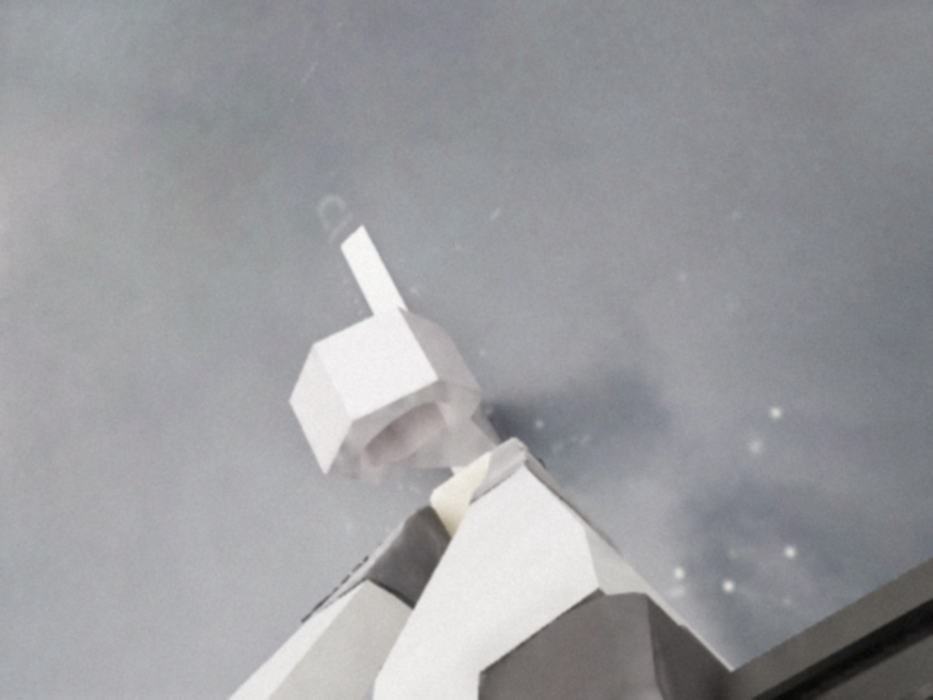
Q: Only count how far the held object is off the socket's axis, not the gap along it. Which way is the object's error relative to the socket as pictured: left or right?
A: Right

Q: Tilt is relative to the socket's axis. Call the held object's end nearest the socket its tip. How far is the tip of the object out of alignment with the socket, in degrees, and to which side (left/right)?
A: 2 degrees, left

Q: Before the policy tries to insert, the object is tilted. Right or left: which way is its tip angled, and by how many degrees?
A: Left, 2 degrees

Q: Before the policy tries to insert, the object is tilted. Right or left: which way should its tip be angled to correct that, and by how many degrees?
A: Right, 2 degrees

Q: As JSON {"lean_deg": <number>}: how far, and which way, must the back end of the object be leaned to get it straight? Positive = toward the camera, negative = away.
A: {"lean_deg": 13}

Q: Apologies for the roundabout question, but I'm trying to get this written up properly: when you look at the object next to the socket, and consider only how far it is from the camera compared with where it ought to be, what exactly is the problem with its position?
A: It's too close to the camera
